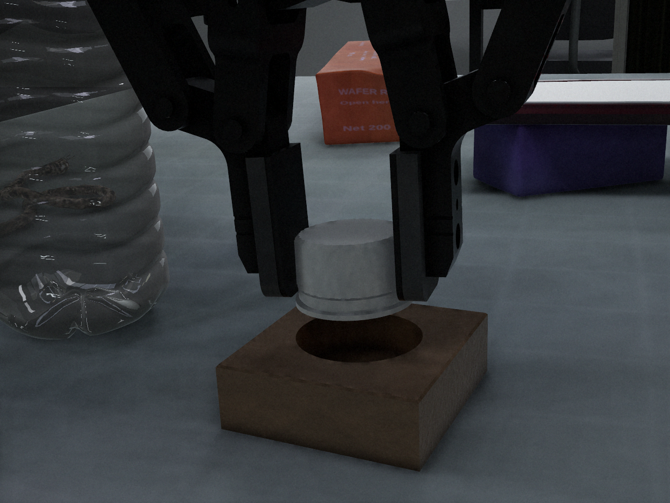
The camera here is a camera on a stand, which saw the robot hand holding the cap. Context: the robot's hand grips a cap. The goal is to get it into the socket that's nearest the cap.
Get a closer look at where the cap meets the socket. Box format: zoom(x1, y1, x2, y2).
zoom(250, 180, 470, 400)
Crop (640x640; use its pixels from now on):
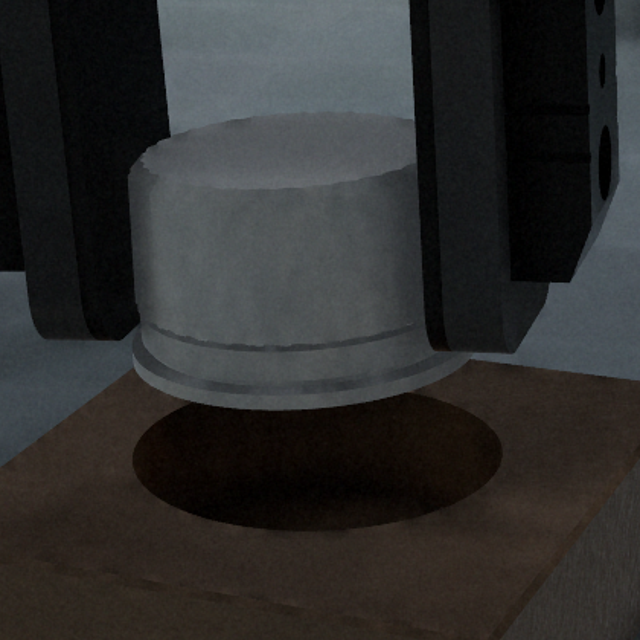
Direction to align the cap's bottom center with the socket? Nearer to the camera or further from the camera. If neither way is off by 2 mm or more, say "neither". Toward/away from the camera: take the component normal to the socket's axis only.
neither
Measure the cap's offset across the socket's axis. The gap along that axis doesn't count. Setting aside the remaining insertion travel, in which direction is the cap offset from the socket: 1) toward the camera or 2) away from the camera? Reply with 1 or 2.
1
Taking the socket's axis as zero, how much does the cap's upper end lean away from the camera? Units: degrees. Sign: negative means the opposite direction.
+1
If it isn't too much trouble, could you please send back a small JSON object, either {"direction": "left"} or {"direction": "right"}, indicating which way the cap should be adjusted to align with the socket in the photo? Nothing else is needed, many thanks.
{"direction": "right"}
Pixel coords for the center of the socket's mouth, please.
(316, 450)
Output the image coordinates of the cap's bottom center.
(304, 346)
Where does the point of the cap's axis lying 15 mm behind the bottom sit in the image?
(292, 187)
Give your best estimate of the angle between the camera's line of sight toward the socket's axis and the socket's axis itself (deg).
66 degrees
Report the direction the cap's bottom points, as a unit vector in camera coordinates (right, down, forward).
[0.08, 0.96, 0.28]
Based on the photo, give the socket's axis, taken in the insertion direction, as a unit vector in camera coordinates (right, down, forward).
[0.04, 0.95, 0.31]
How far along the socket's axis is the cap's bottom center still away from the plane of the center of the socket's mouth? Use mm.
10.9 mm
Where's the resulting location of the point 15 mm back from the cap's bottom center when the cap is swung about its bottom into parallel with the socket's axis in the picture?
(298, 188)
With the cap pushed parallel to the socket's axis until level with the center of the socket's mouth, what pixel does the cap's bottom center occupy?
(309, 457)
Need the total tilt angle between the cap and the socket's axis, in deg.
2 degrees
